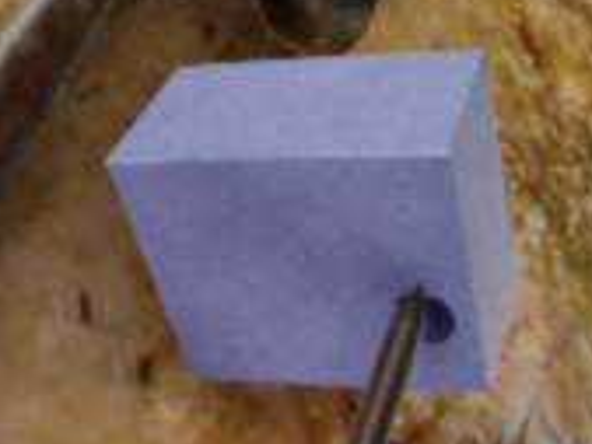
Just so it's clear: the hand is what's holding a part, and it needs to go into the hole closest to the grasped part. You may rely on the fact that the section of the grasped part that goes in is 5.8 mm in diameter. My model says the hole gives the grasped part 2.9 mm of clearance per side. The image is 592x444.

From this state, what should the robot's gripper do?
Shift the part 2.1 mm to the right and 7.7 mm away from the viewer. Then push it straight in.
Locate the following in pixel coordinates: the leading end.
(420, 286)
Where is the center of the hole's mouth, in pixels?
(422, 319)
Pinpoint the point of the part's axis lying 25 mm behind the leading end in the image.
(383, 398)
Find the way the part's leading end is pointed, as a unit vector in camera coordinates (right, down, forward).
[0.20, -0.67, 0.72]
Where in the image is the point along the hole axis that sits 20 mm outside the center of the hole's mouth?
(394, 406)
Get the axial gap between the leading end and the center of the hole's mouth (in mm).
0.7 mm
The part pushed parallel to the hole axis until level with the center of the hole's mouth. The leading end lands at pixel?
(421, 283)
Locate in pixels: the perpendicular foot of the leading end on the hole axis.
(421, 322)
